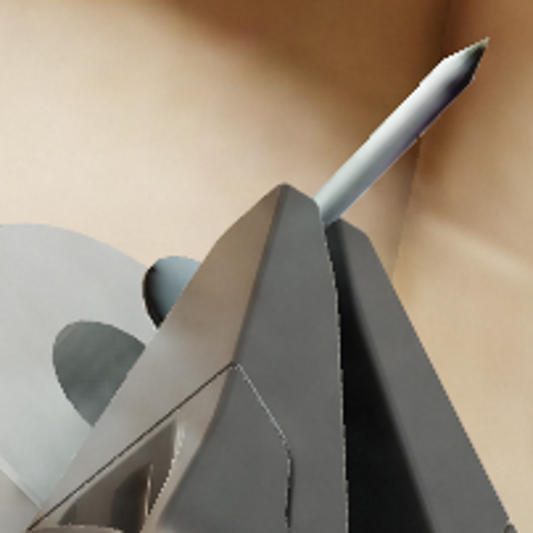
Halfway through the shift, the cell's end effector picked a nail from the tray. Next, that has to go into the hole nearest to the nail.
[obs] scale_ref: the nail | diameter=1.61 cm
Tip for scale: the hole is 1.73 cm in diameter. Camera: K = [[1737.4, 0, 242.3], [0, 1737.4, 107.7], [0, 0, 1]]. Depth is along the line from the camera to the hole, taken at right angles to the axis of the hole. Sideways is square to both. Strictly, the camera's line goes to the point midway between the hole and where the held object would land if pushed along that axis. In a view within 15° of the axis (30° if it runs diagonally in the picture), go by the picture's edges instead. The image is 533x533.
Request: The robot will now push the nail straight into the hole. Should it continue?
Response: Not yet. Shift the nail 2 mm left. Then guide it straight in.
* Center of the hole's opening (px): (124, 388)
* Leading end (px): (203, 331)
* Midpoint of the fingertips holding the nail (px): (277, 231)
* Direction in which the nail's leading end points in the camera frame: [-0.61, 0.68, 0.40]
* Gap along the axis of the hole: 11 mm
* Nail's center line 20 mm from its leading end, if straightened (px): (335, 194)
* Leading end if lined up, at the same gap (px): (192, 317)
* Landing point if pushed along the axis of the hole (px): (136, 401)
